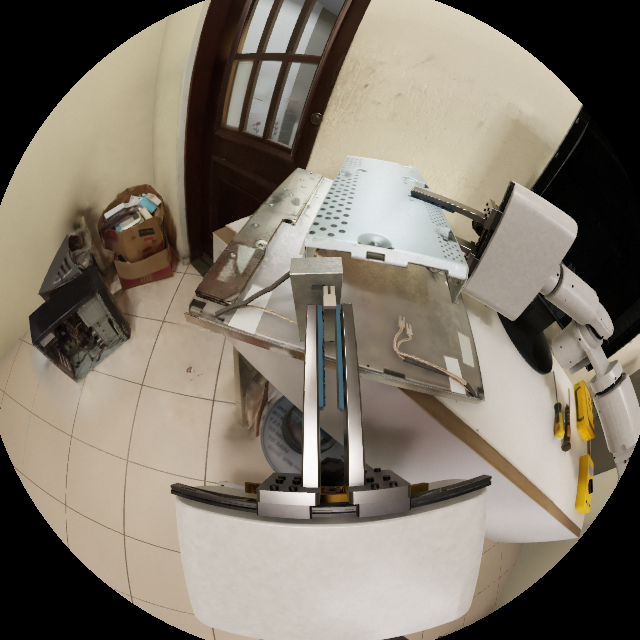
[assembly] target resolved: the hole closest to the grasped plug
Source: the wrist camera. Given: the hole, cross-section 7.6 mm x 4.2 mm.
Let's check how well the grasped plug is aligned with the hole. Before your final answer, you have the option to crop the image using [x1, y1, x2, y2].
[270, 240, 370, 340]
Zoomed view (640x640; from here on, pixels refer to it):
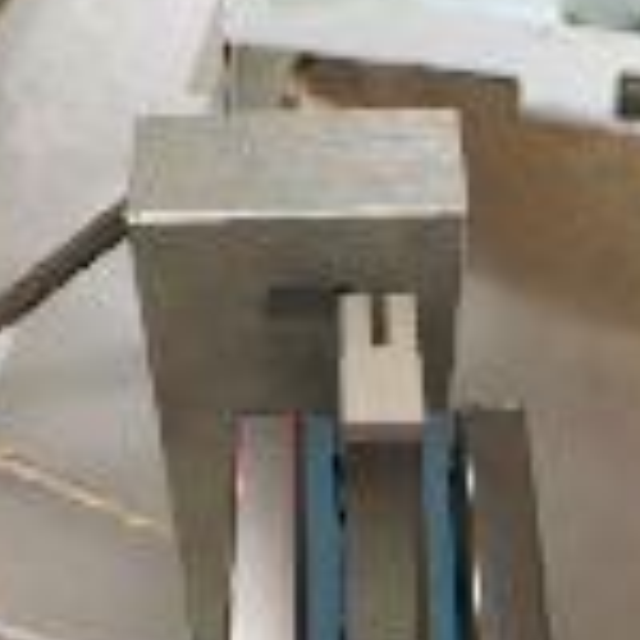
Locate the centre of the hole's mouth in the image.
(308, 301)
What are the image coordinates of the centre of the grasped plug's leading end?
(377, 303)
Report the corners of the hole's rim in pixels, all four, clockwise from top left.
(263, 286), (352, 284), (352, 316), (265, 319)
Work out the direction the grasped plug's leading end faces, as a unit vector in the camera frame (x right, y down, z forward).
[-0.02, -0.87, 0.49]
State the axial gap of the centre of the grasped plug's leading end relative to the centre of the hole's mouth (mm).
0.7 mm
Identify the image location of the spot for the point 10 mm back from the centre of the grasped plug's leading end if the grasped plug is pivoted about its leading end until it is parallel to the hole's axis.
(383, 393)
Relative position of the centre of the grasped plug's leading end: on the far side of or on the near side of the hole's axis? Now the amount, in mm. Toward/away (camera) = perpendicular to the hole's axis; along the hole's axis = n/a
near side, 0.1 mm
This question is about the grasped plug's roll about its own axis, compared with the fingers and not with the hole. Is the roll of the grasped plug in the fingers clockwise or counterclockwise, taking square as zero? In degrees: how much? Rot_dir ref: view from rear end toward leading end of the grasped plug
Hard to tell from this view: probably between 16° clockwise and 13° counterclockwise. I'd look again from closer, or from another side.
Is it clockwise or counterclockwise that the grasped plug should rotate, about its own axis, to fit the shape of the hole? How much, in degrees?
Can't tell exactly from this view: somewhere between 12° clockwise and 17° counterclockwise. I'd look again from closer, or from another side.
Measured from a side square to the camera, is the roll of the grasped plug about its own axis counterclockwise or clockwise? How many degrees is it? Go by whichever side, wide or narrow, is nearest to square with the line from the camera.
Unclear from this view: probably between 20° clockwise and 10° counterclockwise. I'd look again from closer, or from another side.
